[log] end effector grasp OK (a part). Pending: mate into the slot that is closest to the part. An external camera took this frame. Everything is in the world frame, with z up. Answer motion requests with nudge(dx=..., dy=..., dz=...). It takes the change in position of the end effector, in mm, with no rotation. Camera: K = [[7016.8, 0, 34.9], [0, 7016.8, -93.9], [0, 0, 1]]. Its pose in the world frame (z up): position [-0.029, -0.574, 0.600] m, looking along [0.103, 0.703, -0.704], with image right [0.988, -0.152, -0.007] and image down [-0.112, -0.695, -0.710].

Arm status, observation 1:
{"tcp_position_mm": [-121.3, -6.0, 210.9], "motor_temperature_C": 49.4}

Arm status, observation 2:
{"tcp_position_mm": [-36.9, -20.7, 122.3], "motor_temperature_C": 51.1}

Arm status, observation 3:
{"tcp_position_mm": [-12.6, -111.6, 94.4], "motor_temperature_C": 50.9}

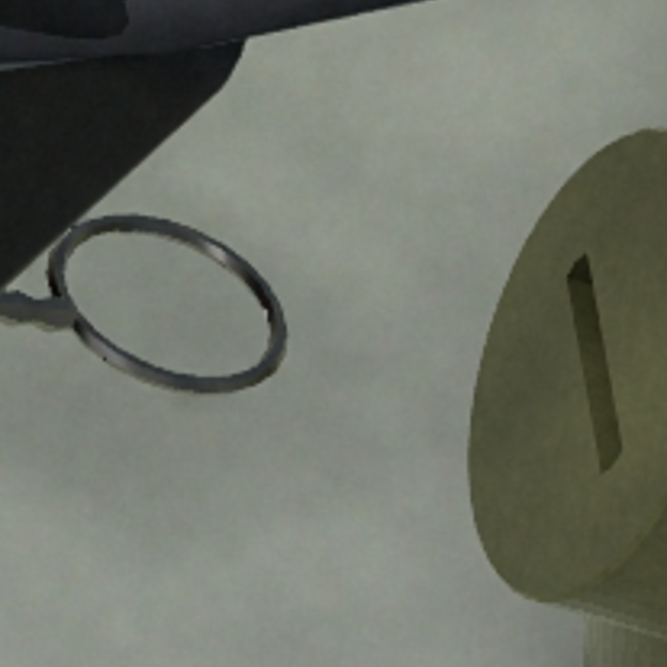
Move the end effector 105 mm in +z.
nudge(dx=0.0, dy=0.0, dz=105.0)
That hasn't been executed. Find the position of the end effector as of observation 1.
[-121.3, -6.0, 210.9]
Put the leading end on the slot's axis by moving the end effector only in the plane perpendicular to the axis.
nudge(dx=3.3, dy=0.7, dz=5.9)
